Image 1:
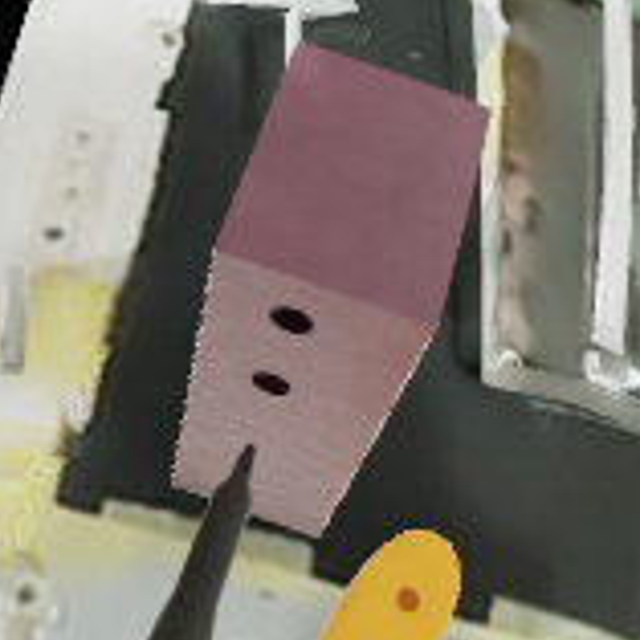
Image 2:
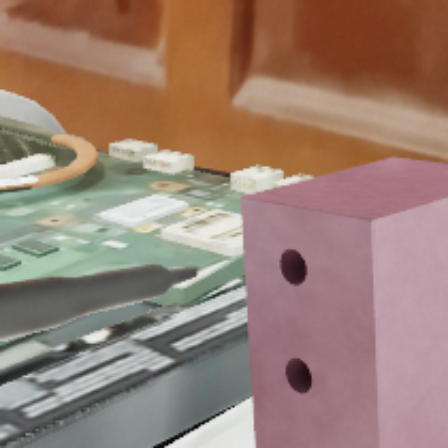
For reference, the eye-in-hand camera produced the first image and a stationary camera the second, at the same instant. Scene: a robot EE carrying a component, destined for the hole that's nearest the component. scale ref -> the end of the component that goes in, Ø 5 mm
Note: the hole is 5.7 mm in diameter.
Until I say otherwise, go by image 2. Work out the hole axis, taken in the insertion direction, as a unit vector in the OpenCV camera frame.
[0.73, -0.19, 0.65]

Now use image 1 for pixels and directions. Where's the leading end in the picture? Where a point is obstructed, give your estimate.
(250, 446)

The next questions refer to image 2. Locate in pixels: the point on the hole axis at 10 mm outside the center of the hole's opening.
(245, 282)

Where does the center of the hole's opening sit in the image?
(293, 267)

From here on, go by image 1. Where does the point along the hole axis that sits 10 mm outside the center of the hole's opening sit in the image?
(268, 387)

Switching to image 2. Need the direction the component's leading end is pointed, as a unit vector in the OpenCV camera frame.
[0.73, -0.11, 0.67]

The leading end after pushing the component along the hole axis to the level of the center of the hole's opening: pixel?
(294, 242)

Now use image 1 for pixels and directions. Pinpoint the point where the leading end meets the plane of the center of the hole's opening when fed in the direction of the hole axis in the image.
(300, 305)

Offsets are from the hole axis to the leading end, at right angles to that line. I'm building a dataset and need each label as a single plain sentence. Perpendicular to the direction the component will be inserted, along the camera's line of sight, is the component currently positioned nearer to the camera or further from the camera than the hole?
It is positioned nearer to the camera.

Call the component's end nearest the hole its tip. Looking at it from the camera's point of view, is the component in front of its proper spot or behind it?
front

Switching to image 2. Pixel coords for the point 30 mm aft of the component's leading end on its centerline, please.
(15, 309)

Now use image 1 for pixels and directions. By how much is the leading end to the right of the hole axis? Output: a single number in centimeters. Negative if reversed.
0.04

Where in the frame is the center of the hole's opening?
(291, 320)

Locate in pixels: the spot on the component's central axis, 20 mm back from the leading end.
(195, 601)

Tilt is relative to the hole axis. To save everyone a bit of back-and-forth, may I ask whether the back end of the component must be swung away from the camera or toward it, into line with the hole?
Away

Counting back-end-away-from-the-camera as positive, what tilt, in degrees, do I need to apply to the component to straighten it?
4 degrees

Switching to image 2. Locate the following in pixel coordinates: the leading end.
(194, 272)
